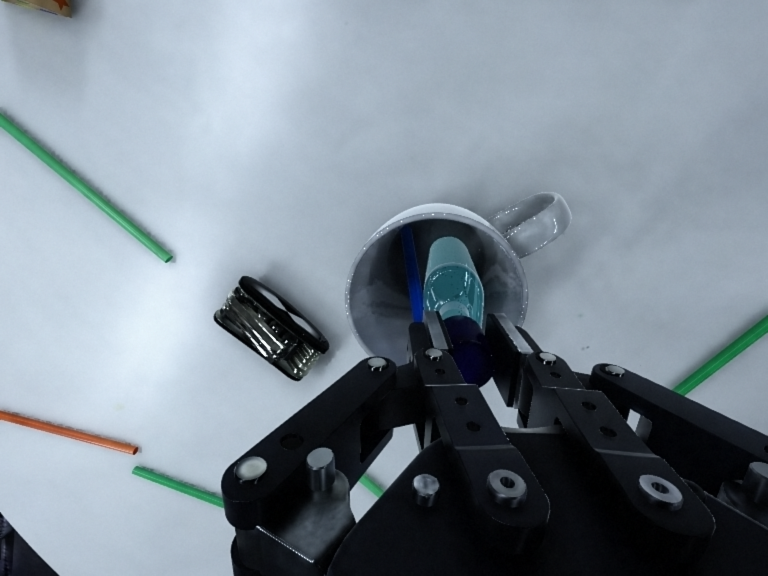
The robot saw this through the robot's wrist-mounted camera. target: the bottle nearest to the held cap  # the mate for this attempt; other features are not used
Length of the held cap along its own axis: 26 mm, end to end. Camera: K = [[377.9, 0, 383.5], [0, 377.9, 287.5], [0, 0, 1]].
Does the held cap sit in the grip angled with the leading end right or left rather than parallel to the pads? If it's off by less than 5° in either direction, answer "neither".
neither
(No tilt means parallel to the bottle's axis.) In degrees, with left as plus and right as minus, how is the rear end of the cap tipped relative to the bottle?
-4.4°
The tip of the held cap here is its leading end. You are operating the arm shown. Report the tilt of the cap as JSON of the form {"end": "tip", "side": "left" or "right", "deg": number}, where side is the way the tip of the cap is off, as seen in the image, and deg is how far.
{"end": "tip", "side": "left", "deg": 4.4}
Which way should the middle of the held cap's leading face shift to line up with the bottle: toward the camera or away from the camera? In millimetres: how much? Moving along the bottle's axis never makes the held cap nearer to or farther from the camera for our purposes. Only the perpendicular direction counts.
Toward, 2.7 mm
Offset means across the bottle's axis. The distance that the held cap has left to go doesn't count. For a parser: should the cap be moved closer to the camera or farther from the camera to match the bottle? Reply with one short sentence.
It should be moved closer to the camera.
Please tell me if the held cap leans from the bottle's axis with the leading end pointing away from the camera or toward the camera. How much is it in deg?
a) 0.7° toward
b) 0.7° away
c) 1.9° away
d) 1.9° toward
d
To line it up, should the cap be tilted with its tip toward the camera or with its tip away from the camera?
Tilt it 1.9° with its tip away from the camera.
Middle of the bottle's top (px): [453, 315]
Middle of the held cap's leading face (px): [457, 337]
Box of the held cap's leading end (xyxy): [433, 314, 482, 358]
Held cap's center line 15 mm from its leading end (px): [462, 353]
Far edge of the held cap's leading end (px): [459, 358]
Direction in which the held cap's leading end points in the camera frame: [0.06, -0.34, 0.94]
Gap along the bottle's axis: 19.3 mm
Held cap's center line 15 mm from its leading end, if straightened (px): [459, 352]
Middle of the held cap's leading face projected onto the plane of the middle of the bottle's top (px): [456, 320]
